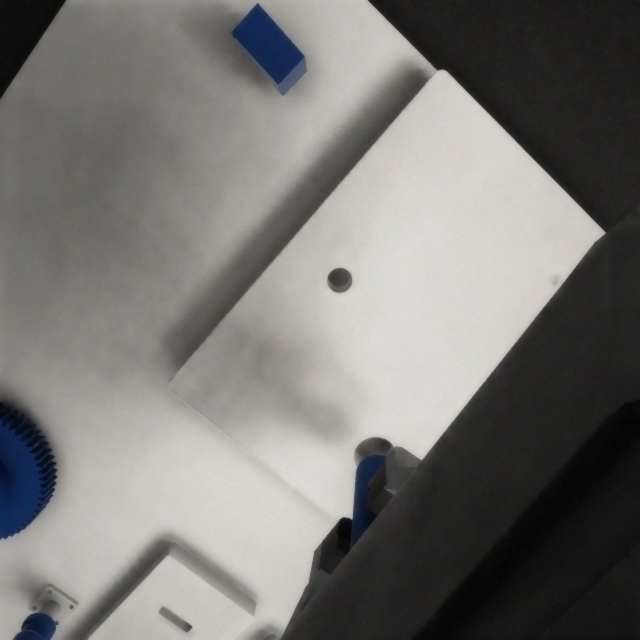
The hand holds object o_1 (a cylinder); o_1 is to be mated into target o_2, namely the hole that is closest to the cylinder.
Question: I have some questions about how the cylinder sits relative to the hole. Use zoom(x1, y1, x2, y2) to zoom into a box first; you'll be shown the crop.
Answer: zoom(320, 410, 440, 530)
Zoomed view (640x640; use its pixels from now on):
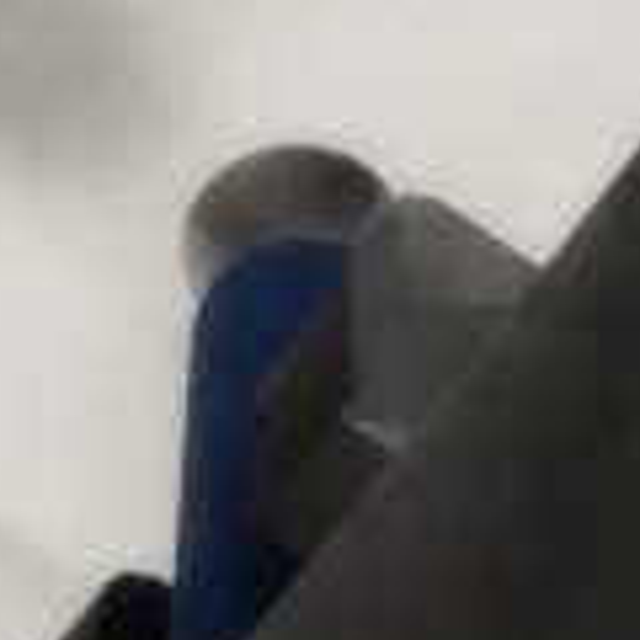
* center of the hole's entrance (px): (293, 249)
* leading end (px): (308, 345)
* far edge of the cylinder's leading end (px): (327, 453)
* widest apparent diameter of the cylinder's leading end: 237 px
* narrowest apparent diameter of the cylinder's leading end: 215 px
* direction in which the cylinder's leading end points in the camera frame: [0.11, -0.18, 0.98]
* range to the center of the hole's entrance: 20.3 cm
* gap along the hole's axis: 18.9 mm
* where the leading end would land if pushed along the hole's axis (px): (283, 207)
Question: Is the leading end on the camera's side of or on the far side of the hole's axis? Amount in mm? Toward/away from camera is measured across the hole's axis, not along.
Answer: 3.5 mm to the camera's side
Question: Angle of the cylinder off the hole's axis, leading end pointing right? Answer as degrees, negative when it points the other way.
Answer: 4.5
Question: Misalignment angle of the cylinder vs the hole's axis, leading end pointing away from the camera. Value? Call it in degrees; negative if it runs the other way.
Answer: 4.1
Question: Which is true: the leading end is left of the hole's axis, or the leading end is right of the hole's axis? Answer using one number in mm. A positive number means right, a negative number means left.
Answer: -0.2
